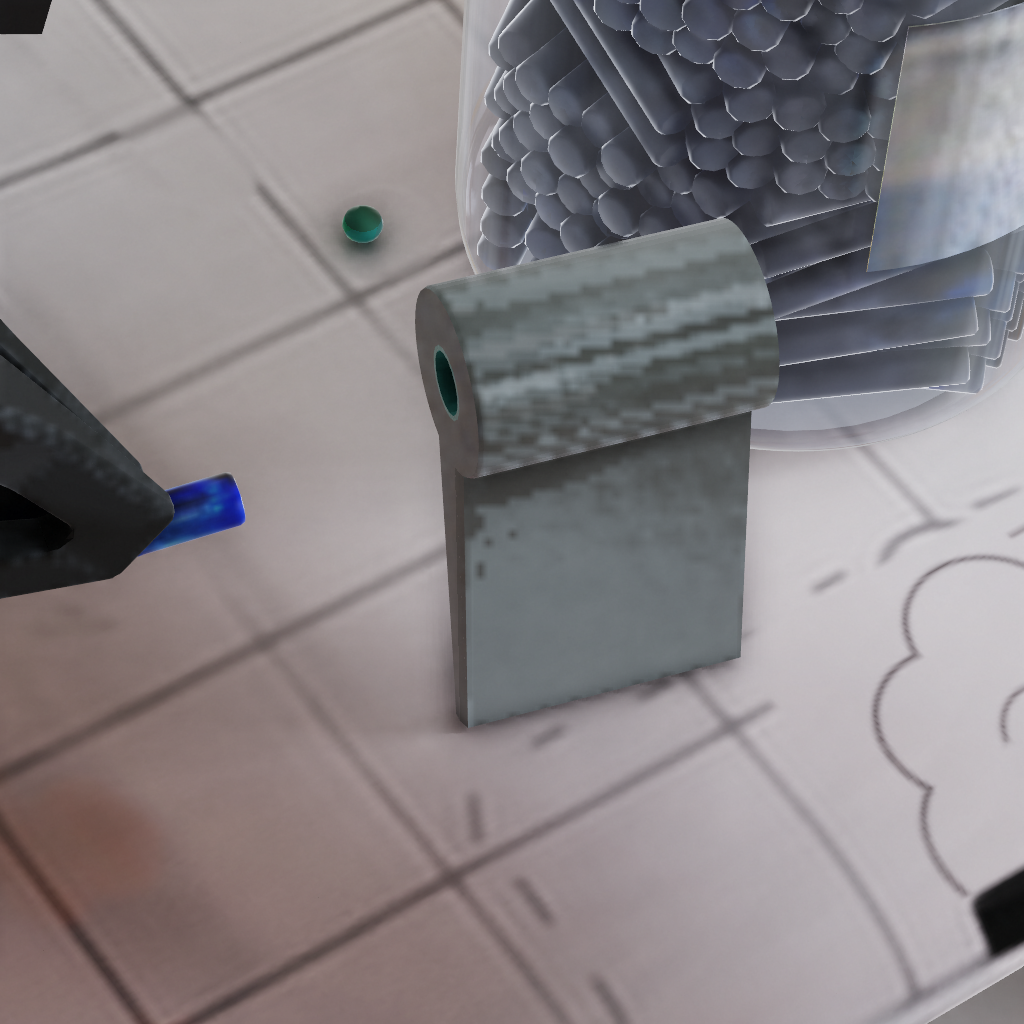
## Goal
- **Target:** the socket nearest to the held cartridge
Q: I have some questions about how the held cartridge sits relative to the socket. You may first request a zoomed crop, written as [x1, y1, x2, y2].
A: [100, 270, 530, 700]
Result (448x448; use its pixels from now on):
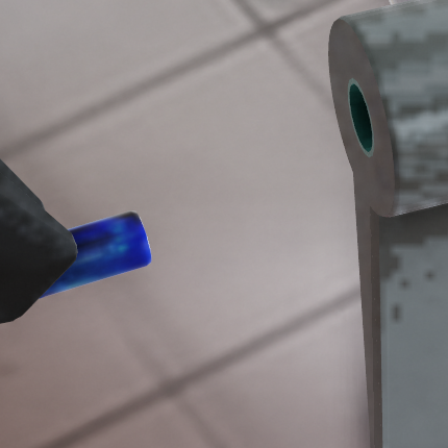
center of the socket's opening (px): (360, 117)
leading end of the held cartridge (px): (144, 236)
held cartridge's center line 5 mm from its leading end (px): (107, 247)
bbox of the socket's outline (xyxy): [349, 83, 372, 152]
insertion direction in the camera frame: [0.94, -0.23, 0.25]
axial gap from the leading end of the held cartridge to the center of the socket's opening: 30.5 mm
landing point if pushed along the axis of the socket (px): (370, 182)

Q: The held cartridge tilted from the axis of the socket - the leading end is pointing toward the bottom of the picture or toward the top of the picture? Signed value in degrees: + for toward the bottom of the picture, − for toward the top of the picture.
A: -3

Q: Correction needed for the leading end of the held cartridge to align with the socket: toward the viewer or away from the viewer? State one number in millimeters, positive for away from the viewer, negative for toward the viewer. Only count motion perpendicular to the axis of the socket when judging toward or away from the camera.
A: -3.1

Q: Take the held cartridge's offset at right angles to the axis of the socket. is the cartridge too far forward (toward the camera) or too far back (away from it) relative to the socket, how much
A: too far back, 3.1 mm

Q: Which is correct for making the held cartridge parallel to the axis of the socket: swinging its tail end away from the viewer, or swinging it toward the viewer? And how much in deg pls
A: toward, 5°
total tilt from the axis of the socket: 6°
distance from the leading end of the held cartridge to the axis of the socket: 8.9 mm
